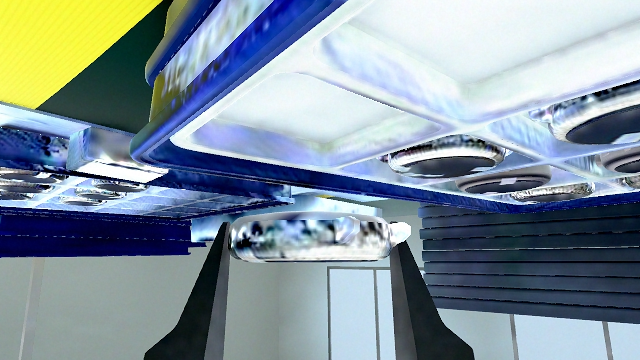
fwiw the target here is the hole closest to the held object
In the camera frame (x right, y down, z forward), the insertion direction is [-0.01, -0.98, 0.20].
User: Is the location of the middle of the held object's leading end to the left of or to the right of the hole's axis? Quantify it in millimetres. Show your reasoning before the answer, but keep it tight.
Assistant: Leading end at [311, 216], hole at [312, 135]
Gap along the axis ≈ 25.4 mm
Pushed straight in, it lands at [310, 133]
Its miss has a component of 1.8 px left
Scale that way ≈ 3.27 px/mm
Offset = 1.8 / 3.27 = 0.6 mm
Answer: Left, 0.6 mm
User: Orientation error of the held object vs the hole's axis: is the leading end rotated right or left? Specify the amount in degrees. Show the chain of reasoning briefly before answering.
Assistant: Leading end at [311, 216]
10 mm back along its center line: [310, 252]
If it were straight, that would be at [311, 252]
The difference has a component of 0.3 px left
At about 3.53 px/mm, that's 0.3 / 3.53 = 0.1 mm
Its rear end leans asin(0.1 / 10) = 1° that way, so its leading end points right
Answer: Right, 1°
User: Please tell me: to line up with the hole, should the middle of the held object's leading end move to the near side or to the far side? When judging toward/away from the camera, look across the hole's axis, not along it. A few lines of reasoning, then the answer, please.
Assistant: Leading end at [311, 216], hole at [312, 135]
Gap along the axis ≈ 25.4 mm
Pushed straight in, it lands at [310, 133]
Its miss has a component of 2.6 px to the near side
Scale that way ≈ 1.05 px/mm
Offset = 2.6 / 1.05 = 2.5 mm
Answer: Far side
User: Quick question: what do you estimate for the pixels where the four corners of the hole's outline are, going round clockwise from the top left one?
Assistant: [181, 141], [282, 68], [452, 129], [326, 167]
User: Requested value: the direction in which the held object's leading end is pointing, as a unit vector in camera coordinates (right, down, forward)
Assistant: [0.00, -0.98, 0.21]
